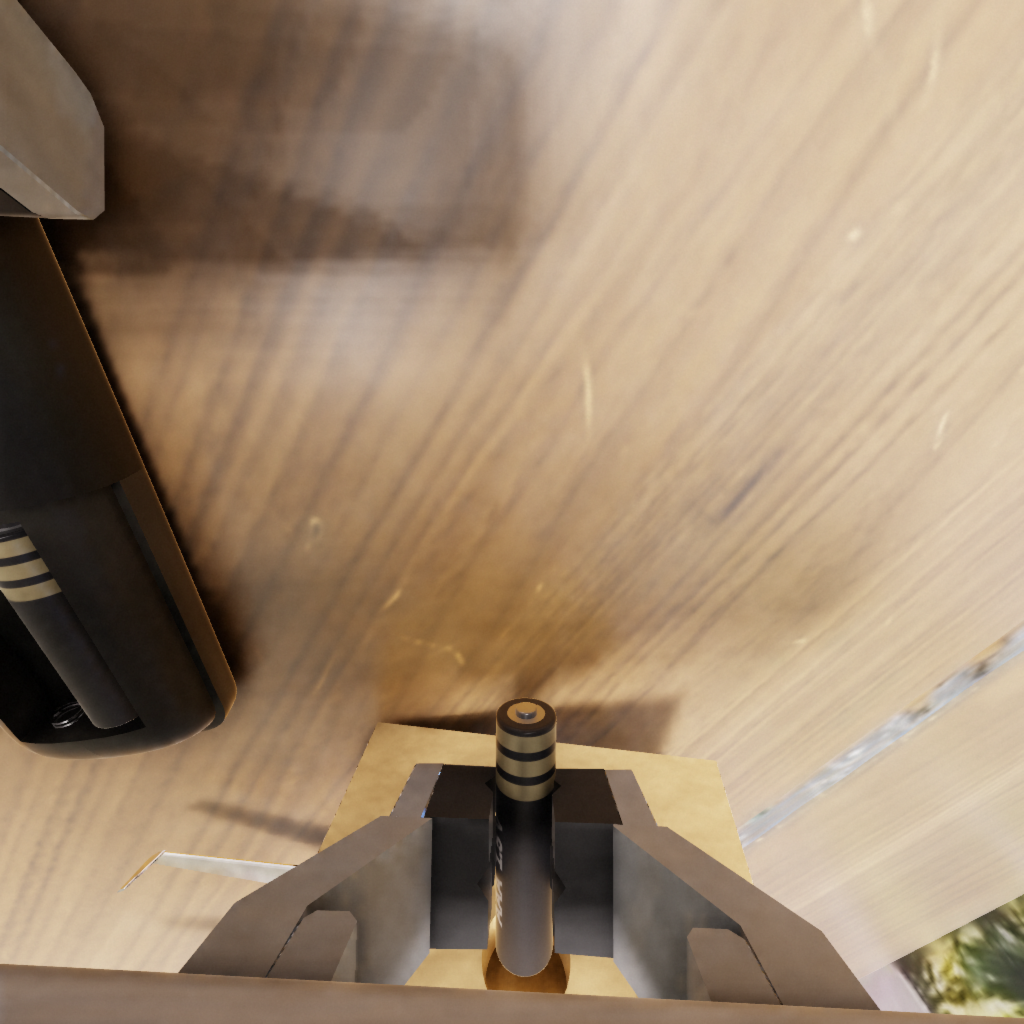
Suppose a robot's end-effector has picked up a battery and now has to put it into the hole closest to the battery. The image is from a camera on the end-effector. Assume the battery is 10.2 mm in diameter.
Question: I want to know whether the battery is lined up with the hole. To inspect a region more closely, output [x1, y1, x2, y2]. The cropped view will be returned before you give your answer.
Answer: [320, 654, 690, 1024]
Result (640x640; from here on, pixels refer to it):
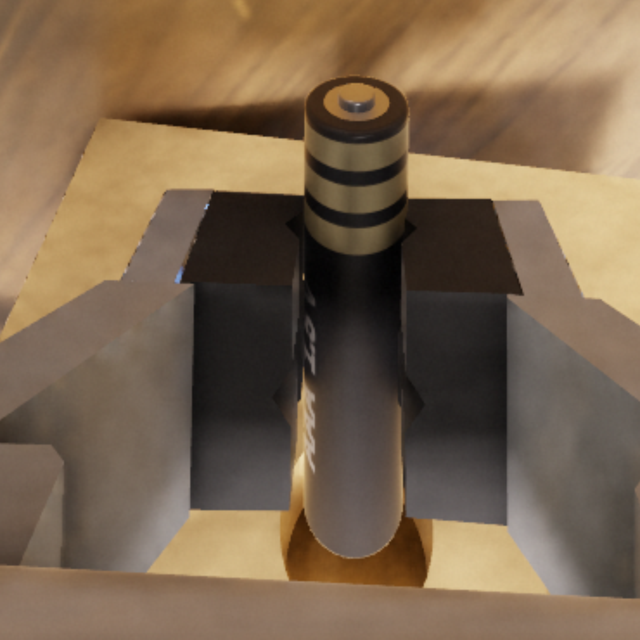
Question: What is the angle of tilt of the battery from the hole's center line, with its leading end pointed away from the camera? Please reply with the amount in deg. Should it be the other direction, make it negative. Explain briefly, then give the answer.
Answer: If it were straight, the battery would be seen about 17° from end-on
It's seen about 39° from end-on
Its tail end leans 39 - 17 = 22° away from the camera, so its leading end points towards the camera
=> -22
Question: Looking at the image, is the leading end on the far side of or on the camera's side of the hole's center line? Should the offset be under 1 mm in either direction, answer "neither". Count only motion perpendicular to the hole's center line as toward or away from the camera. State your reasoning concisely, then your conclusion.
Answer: Leading end at (353, 502), hole at (356, 521)
Gap along the axis ≈ 3.9 mm
Pushed straight in, it lands at (353, 518)
Its miss has a component of 3.6 px away from the camera
Scale that way ≈ 13.18 px/mm
Offset = 3.6 / 13.18 = 0.3 mm
=> neither
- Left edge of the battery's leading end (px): (303, 500)
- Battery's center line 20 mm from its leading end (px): (354, 323)
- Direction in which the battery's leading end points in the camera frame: [0.00, 1.00, 0.10]
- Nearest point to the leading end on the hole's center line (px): (356, 506)
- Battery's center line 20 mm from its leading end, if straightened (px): (353, 410)
